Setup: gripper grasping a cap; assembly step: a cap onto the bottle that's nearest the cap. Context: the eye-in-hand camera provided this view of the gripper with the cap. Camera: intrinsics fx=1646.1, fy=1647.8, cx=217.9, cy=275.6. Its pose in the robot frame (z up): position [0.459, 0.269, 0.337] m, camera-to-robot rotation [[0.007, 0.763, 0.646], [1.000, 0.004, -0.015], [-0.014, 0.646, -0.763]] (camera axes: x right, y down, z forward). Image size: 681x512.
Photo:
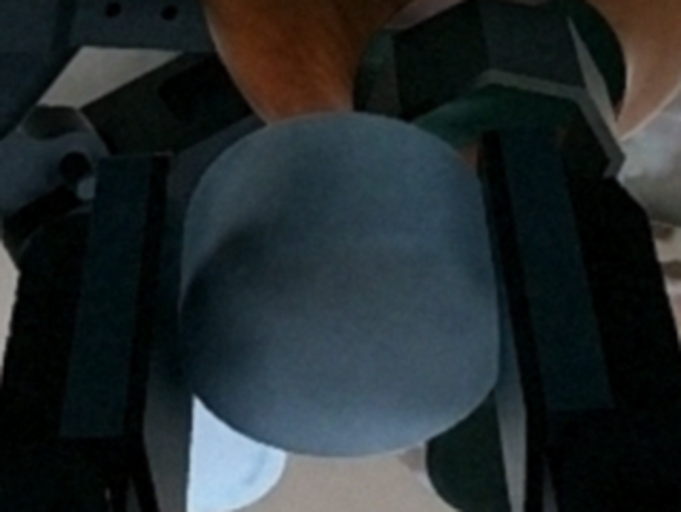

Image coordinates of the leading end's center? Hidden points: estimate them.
(337, 227)
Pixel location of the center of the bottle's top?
(498, 174)
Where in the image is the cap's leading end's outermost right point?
(491, 209)
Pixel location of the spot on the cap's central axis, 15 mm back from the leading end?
(341, 339)
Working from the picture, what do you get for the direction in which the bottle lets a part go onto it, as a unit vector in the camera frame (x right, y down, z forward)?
[0.01, -0.65, 0.76]
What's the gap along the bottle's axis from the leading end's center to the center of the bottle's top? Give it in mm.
3.6 mm
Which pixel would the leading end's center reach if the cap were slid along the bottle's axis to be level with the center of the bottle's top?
(335, 205)
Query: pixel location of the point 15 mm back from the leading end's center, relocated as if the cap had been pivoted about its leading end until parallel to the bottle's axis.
(344, 332)
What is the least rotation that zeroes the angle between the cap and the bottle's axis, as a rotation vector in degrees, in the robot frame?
[-1, -3, 0]
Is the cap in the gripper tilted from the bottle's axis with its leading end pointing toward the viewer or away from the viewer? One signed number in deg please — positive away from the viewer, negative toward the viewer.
-3
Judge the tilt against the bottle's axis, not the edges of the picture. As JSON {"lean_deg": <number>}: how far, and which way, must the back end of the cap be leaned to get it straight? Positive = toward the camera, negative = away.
{"lean_deg": 3}
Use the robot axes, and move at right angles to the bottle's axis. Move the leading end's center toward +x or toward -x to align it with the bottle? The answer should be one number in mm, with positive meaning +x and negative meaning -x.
-3.8
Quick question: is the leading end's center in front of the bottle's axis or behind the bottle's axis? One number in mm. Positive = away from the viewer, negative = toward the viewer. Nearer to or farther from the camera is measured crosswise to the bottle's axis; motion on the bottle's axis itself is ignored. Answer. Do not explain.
1.1
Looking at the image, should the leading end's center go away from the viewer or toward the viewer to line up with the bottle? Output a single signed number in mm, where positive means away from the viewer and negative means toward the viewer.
-1.1
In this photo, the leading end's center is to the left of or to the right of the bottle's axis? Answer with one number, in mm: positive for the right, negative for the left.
-16.0
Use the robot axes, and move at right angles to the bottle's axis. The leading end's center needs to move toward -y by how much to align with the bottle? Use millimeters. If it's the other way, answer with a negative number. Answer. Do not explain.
-15.6
